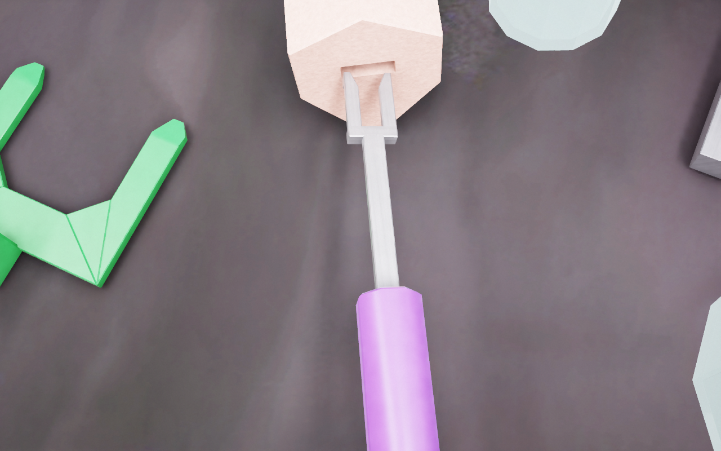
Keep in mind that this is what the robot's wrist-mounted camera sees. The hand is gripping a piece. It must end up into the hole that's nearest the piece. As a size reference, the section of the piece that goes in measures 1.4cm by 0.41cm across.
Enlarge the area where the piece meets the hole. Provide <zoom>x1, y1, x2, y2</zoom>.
<zoom>270, 10, 490, 230</zoom>
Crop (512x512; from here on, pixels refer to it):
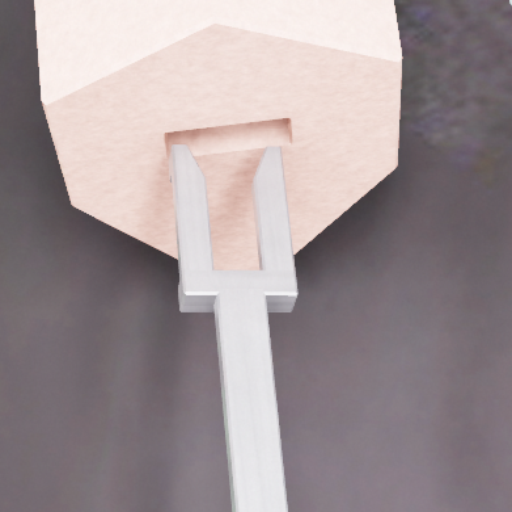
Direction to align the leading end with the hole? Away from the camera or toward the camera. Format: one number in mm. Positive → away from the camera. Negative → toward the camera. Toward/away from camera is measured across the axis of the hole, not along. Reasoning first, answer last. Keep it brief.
Leading end at (224, 153), hole at (228, 138)
Gap along the axis ≈ 2.3 mm
Pushed straight in, it lands at (222, 138)
Its miss has a component of 1.1 px toward the camera
Scale that way ≈ 4.22 px/mm
Offset = 1.1 / 4.22 = 0.3 mm
Answer: 0.3
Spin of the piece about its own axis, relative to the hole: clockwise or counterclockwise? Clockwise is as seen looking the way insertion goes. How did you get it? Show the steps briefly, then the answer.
Across its leading end, its midline runs from (169, 152) to (279, 154)
Matched to the hole, that would run from (169, 159) to (279, 147)
So it's rolled about 12° clockwise
Answer: clockwise
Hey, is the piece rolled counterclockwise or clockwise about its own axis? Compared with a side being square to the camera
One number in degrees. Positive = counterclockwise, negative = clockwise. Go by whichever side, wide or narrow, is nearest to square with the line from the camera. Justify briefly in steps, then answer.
Across its leading end, its midline runs from (169, 152) to (279, 154)
Square to the camera, that would run from (169, 159) to (279, 148)
So it's rolled about 11° clockwise
Answer: -11
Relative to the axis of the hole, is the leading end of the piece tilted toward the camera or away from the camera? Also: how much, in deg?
away, 5°
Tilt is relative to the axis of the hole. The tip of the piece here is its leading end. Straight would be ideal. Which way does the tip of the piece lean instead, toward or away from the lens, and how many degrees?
Away from the lens, 5°
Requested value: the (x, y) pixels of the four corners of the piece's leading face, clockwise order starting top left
(171, 142), (281, 144), (276, 164), (167, 162)
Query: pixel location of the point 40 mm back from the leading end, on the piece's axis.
(251, 434)
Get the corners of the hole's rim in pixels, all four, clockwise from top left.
(162, 132), (291, 117), (292, 144), (167, 159)
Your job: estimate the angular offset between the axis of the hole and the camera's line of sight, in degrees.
58°
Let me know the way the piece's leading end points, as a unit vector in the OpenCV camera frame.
[-0.08, -0.90, 0.42]
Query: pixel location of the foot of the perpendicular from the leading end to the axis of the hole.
(230, 154)
